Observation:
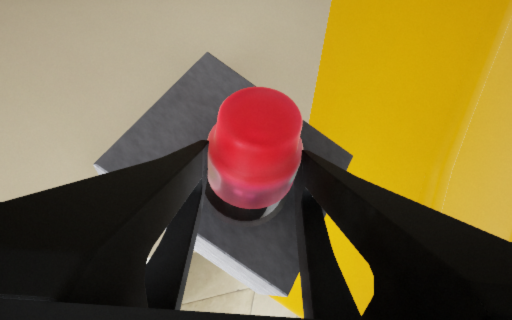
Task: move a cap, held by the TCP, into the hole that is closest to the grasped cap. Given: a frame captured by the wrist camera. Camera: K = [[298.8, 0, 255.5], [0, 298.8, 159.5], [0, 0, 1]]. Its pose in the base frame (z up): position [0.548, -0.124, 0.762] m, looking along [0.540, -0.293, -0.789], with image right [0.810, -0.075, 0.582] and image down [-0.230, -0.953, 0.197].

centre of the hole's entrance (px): (245, 177)
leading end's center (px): (250, 169)
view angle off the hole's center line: 24 degrees
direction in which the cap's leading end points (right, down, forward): [-0.11, 0.62, 0.77]
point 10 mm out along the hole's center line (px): (252, 169)
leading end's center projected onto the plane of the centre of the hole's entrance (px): (245, 175)
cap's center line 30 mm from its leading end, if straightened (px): (279, 136)

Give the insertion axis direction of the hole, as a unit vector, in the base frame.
[0.15, -0.58, -0.80]

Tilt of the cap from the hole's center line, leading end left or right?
right

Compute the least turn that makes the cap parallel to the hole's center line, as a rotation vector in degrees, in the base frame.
[19, 4, 1]

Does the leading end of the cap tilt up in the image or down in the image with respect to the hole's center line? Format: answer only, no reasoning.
down

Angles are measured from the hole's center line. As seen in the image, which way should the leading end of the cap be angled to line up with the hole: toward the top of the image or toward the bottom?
top
